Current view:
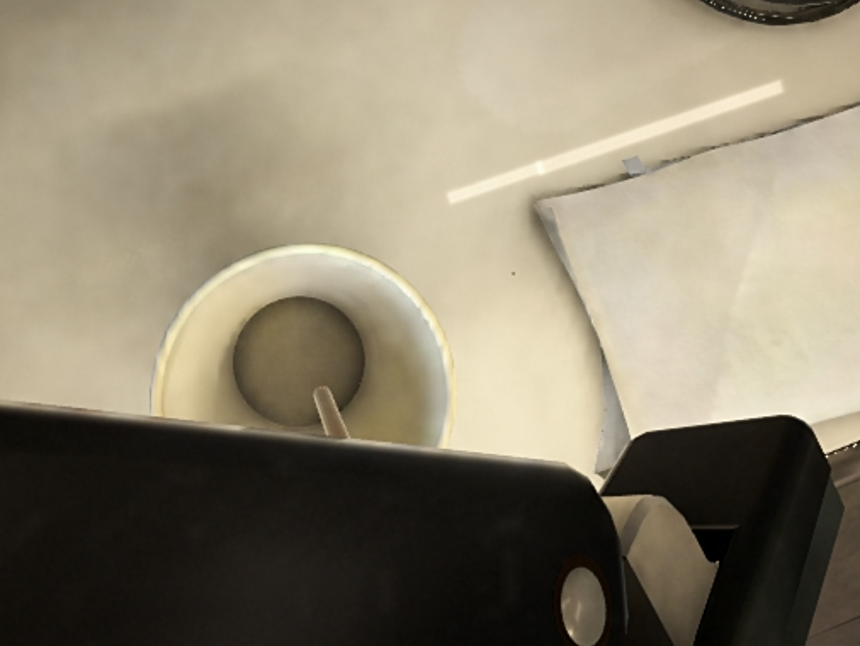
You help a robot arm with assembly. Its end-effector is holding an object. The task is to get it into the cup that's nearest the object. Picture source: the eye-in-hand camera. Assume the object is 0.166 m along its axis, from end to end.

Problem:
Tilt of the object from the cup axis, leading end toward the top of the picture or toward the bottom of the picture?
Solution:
Up
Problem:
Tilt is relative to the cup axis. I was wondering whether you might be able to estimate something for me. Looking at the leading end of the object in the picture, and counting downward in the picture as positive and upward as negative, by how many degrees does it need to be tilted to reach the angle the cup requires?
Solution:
+7°
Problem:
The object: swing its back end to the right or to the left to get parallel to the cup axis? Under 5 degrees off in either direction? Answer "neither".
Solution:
neither
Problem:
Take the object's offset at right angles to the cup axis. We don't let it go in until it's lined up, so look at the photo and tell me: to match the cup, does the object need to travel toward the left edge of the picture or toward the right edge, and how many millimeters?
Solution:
Toward the left edge, 4.1 mm
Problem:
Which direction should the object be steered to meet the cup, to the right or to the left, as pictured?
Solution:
It should be steered to the left.
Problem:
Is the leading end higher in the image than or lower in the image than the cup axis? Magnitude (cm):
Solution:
Higher, 0.15 cm
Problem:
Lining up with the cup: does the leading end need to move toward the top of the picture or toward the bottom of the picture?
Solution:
Down
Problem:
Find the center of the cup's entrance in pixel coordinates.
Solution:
[306, 396]
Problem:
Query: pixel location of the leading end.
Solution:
[321, 393]
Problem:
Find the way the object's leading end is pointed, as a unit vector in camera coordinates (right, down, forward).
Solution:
[-0.16, -0.17, 0.97]
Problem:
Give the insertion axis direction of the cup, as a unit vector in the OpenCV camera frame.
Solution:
[-0.12, -0.05, 0.99]
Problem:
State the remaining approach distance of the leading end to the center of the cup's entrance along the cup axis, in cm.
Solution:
Can't tell exactly from nearly end-on: roughly 0.30 to 2.60 cm. A side view would help.
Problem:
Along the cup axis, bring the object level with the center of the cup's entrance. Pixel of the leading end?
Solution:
[320, 390]
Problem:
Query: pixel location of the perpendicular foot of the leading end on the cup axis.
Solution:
[307, 398]
